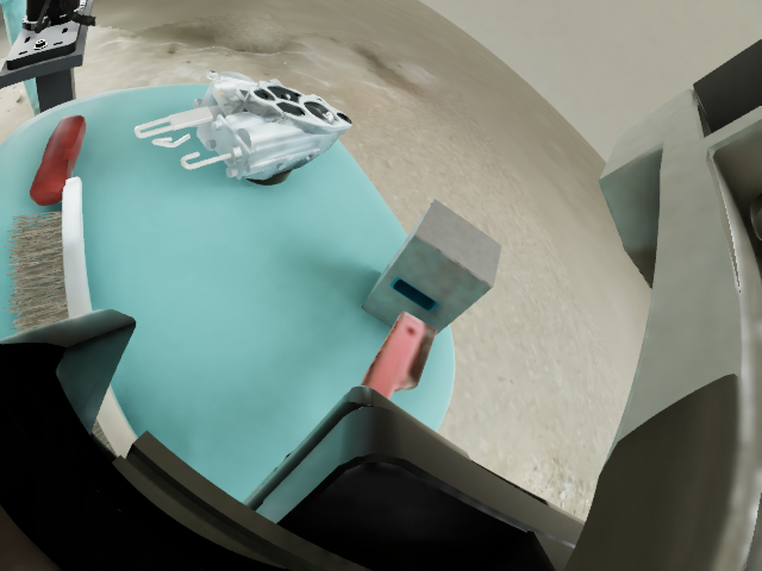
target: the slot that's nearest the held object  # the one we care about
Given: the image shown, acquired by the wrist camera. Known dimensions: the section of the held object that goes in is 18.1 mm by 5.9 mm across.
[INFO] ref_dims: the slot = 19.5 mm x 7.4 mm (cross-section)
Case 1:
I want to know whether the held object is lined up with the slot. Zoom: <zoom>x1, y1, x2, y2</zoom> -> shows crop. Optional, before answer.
<zoom>340, 240, 550, 450</zoom>
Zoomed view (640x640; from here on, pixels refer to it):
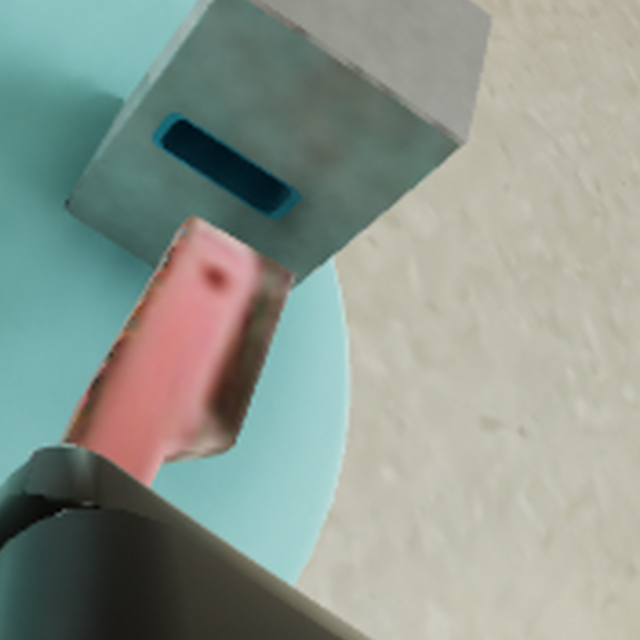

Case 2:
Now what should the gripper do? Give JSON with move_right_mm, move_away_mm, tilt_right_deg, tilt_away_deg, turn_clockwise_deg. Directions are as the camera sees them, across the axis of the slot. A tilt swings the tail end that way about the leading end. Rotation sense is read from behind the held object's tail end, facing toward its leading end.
{"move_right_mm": -6.4, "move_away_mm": -7.0, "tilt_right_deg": 0, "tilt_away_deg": 5, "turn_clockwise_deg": 1}

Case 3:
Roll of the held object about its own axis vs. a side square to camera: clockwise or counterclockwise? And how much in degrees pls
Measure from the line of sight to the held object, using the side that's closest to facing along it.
clockwise, 14.8 deg

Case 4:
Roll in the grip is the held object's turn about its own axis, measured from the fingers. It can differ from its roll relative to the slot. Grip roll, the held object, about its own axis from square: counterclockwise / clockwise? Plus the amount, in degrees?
counterclockwise, 7.7 deg

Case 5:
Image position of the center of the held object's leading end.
(238, 248)

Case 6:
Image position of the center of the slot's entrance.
(225, 167)

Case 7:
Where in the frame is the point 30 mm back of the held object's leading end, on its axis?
(169, 411)

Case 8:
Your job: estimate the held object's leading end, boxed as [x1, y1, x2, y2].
[182, 209, 295, 287]

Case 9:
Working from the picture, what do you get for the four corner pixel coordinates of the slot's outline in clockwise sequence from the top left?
(179, 115), (295, 191), (269, 216), (156, 144)

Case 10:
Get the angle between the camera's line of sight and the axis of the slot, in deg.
47.9 deg

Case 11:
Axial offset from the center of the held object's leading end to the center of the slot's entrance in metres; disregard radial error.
0.0068 m

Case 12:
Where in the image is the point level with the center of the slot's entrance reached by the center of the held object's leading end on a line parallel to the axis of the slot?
(253, 215)

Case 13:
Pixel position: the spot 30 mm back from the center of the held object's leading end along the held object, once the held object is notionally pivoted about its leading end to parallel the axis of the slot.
(163, 421)
